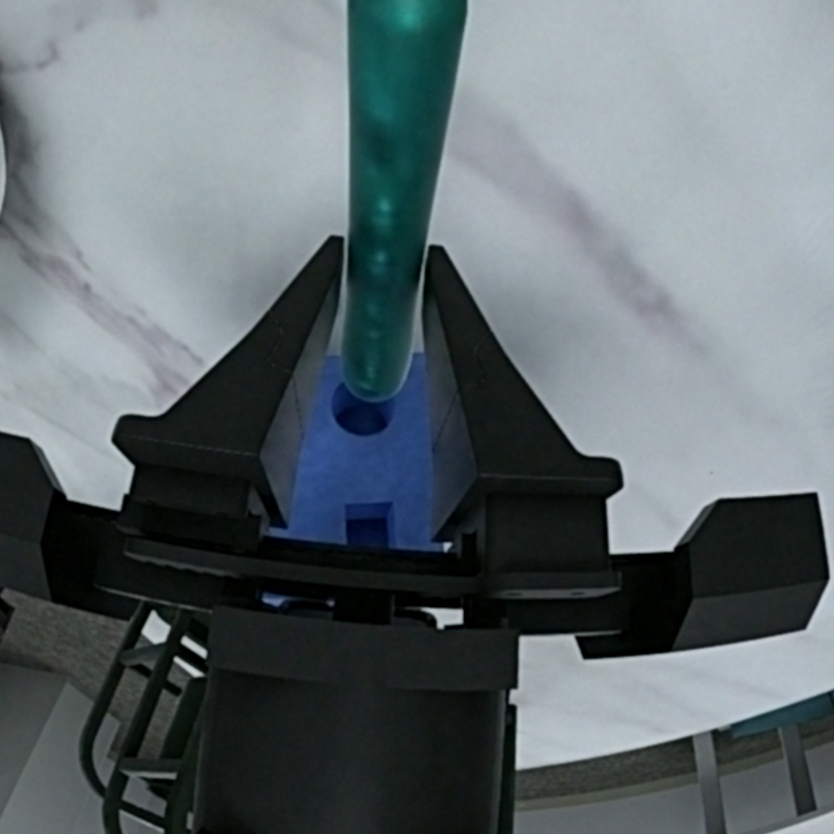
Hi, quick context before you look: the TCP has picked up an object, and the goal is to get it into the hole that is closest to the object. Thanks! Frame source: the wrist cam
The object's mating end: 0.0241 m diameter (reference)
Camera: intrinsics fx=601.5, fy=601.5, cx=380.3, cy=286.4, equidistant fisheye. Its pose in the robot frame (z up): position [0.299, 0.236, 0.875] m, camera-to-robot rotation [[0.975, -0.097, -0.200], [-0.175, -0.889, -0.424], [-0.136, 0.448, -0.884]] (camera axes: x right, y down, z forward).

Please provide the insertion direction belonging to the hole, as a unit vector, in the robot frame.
[-0.28, -0.82, -0.50]
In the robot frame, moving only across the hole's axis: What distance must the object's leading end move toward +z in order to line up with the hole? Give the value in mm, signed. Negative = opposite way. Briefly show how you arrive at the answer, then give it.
Move to the right ≈ -2.7 mm, along [0.96, -0.28, -0.08]
Move further from the camera ≈ 3.3 mm, along [0.07, 0.50, -0.86]
z: -2.7 × -0.08 + 3.3 × -0.86 = -2.6 mm
Final answer: -2.6
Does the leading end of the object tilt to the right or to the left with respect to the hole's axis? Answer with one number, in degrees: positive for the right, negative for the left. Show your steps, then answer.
Leading end at (373, 375)
50 mm back along its center line: (380, 304)
If it were straight, that would be at (382, 304)
The difference has a component of 2.8 px to the left
At about 3.46 px/mm, that's 2.8 / 3.46 = 0.8 mm
Its rear end leans asin(0.8 / 50) = 1° that way, so its leading end points to the right
Final answer: 1
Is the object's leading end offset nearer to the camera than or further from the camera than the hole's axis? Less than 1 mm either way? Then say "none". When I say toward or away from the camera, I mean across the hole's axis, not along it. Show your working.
Leading end at (373, 375), hole at (363, 405)
Gap along the axis ≈ 39.5 mm
Pushed straight in, it lands at (368, 413)
Its miss has a component of 7.4 px nearer to the camera
Scale that way ≈ 2.2 px/mm
Offset = 7.4 / 2.2 = 3.4 mm
Final answer: Nearer
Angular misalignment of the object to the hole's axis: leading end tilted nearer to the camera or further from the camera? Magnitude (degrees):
0 deg
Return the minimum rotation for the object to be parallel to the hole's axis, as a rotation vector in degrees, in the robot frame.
[0, 0, -1]
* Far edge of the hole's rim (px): (366, 375)
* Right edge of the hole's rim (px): (395, 408)
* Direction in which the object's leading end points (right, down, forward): [-0.05, 0.54, 0.84]
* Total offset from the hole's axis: 4.3 mm
